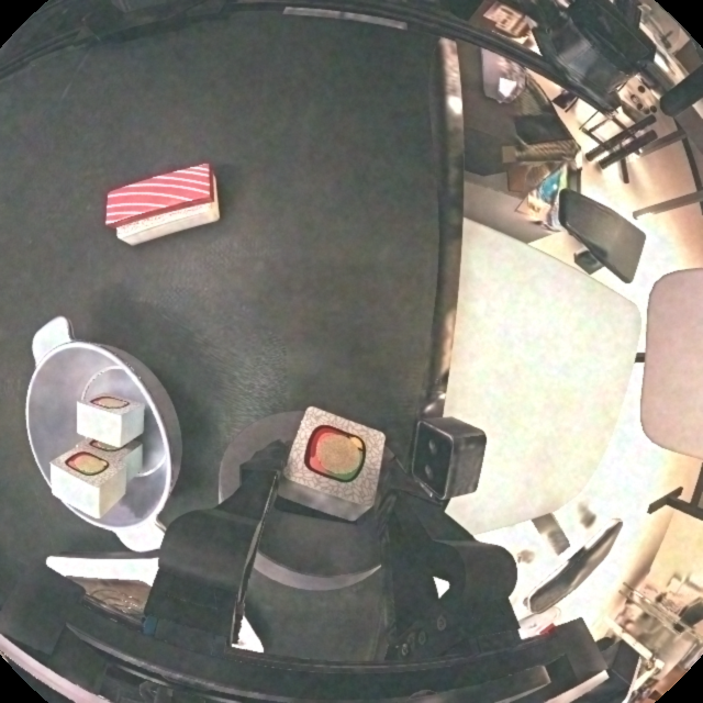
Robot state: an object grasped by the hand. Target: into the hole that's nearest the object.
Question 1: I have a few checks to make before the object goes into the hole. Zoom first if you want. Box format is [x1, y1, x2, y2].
[240, 380, 400, 540]
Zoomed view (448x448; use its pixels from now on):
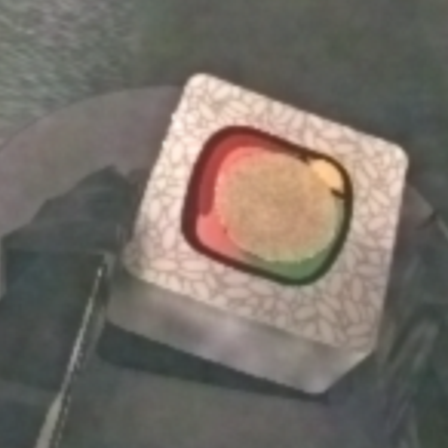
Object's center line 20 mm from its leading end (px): (274, 210)
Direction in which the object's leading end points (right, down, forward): [-0.30, 0.70, 0.65]
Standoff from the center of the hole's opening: 5.6 mm
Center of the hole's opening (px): (231, 282)
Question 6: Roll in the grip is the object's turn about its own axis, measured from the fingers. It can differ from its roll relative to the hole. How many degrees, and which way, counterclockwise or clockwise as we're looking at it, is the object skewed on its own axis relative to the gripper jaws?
8 degrees clockwise
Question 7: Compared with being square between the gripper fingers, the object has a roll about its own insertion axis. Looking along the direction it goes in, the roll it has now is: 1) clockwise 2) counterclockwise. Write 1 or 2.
1
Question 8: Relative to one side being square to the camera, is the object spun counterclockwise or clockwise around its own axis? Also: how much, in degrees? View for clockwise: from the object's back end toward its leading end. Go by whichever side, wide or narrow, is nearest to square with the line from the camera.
Counterclockwise, 13 degrees
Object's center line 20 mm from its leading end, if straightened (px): (275, 189)
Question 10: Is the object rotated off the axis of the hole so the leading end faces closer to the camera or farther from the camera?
Farther
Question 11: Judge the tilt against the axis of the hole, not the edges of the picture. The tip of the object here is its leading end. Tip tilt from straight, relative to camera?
11° away from the camera.
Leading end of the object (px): (242, 263)
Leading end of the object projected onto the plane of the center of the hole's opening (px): (233, 281)
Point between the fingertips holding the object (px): (260, 210)
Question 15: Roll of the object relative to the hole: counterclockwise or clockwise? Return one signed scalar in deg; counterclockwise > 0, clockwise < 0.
-9
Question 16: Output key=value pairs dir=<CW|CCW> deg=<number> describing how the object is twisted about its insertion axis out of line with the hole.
dir=CW deg=9
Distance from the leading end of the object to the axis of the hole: 0.3 mm
